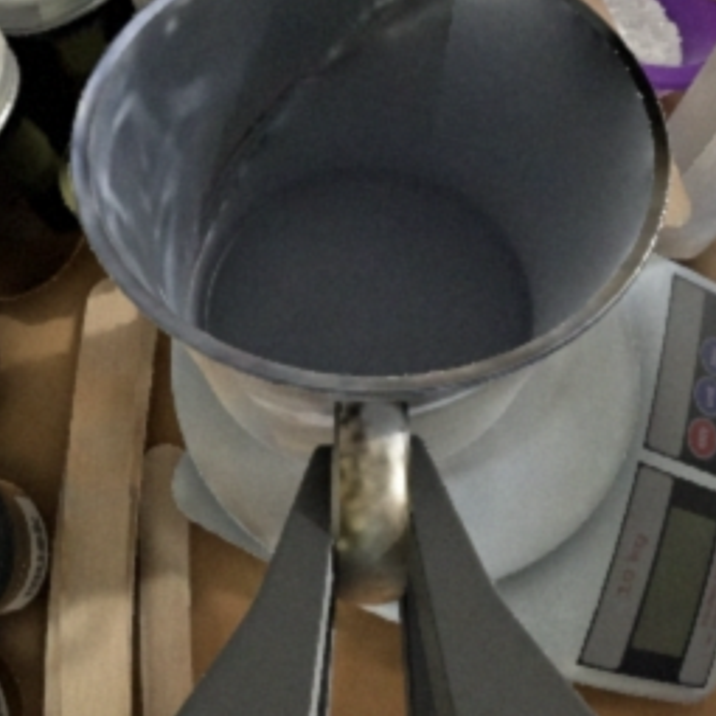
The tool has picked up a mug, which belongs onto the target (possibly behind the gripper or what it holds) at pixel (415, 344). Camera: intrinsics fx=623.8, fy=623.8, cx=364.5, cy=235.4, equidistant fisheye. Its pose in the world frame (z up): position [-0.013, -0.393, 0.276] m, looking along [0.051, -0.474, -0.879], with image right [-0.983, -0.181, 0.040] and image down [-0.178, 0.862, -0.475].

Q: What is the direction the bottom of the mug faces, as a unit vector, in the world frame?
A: [-0.03, 0.04, -1.00]
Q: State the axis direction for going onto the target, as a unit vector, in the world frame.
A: [0.00, 0.00, -1.00]
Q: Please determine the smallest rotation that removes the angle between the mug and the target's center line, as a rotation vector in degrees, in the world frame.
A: [-2, -2, 0]
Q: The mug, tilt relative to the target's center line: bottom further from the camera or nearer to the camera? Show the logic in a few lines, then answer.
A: If it were straight, the mug would be seen about 22° from end-on
It's seen about 24° from end-on
Its back end leans 24 - 22 = 2° further from the camera, so its bottom points nearer to the camera
Answer: Nearer
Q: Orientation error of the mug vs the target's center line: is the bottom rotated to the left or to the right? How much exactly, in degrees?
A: Right, 2°
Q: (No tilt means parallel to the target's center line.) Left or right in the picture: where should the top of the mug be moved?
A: Right
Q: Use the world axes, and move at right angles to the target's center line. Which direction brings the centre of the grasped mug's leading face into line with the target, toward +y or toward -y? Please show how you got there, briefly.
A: Move to the right ≈ 16.6 mm, along [-1.00, 0.05, 0.00]
Move further from the camera ≈ 3.4 mm, along [-0.05, -1.00, 0.00]
y: 16.6 × 0.05 + 3.4 × -1.0 = -2.6 mm
Answer: -y
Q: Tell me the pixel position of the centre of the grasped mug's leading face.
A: [365, 311]
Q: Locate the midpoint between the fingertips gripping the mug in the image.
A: [367, 458]
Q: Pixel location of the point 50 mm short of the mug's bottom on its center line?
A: [369, 211]
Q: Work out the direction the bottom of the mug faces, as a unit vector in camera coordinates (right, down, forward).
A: [-0.01, 0.51, 0.86]
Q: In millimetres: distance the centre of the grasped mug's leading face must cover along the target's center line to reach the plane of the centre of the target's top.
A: Unclear from this far: probably 20 to 41 mm. A closer look would help.
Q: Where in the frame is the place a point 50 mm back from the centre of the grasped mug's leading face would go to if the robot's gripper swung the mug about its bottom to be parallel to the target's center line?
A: [375, 220]
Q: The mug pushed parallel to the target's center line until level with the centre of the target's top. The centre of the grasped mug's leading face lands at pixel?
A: [362, 342]
